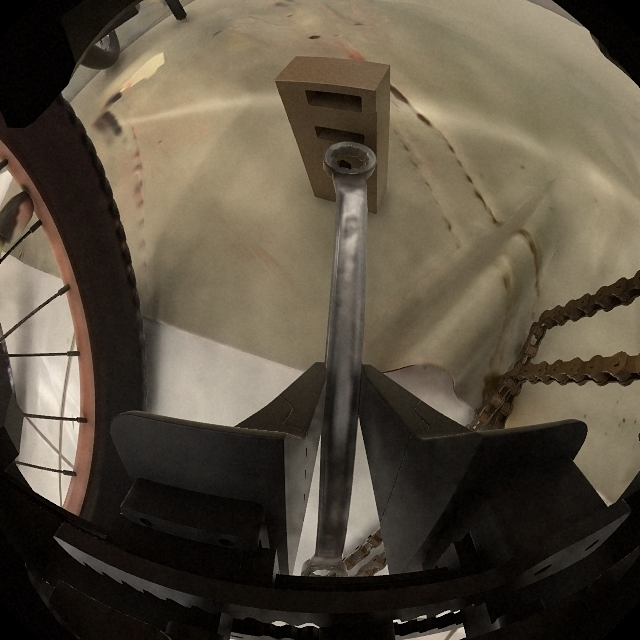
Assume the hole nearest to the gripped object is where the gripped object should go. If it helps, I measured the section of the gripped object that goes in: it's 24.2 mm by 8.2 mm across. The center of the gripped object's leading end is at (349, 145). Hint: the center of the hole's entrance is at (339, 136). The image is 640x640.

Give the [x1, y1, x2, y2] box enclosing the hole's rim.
[314, 125, 364, 148]

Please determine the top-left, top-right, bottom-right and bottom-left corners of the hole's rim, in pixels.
(314, 125), (364, 134), (364, 148), (317, 138)

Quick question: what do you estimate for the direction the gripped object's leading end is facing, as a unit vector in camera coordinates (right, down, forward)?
[0.06, -1.00, 0.07]

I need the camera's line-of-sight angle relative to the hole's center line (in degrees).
50°

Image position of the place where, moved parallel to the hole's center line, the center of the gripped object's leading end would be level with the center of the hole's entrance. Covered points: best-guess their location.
(353, 138)

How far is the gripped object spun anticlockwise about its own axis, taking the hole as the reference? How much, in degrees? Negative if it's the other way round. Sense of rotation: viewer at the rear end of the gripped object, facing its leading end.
-10

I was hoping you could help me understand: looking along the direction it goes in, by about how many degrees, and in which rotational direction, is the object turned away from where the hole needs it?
10° clockwise

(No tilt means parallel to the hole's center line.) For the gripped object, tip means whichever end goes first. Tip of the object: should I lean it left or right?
Right.

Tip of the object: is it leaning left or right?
Left.

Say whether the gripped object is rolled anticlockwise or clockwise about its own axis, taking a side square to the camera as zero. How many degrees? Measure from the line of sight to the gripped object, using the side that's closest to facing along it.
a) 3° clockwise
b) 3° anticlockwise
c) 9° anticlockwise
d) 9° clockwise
a

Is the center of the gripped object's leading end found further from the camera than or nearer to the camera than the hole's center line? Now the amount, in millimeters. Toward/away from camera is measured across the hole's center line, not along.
nearer, 2.9 mm

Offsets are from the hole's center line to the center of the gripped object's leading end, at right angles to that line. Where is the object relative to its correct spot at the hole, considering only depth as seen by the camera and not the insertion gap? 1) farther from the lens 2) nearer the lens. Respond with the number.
2
